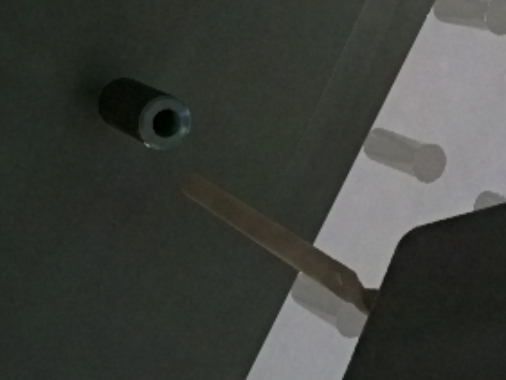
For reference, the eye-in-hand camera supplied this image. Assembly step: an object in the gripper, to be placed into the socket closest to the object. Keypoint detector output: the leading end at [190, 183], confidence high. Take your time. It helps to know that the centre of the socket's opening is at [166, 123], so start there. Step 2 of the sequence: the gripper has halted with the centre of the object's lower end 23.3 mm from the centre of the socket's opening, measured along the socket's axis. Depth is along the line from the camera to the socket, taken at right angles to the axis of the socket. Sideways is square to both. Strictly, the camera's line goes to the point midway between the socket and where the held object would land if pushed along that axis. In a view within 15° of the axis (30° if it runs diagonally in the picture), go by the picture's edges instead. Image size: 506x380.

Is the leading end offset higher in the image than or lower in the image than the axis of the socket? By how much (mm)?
Lower, 4.4 mm

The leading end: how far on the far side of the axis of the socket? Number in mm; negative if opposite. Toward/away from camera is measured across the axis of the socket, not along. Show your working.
Leading end at [190, 183], socket at [166, 123]
Gap along the axis ≈ 23.3 mm
Pushed straight in, it lands at [110, 139]
Its miss has a component of 42.2 px towards the camera
Scale that way ≈ 8.11 px/mm
Offset = 42.2 / 8.11 = 5.2 mm
Answer: -5.2

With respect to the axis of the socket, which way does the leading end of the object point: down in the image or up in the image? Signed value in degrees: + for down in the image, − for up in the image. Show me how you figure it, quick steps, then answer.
Leading end at [190, 183]
30 mm back along its center line: [340, 281]
If it were straight, that would be at [341, 266]
The difference has a component of 13.4 px down in the image
At about 13.21 px/mm, that's 13.4 / 13.21 = 1.0 mm
Its back end leans asin(1.0 / 30) = 2° that way, so its leading end points up in the image
Answer: -2
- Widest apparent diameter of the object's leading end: 24 px
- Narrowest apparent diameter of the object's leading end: 21 px
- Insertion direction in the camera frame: [-0.51, -0.09, 0.86]
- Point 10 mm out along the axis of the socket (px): [200, 139]
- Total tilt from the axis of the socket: 2°
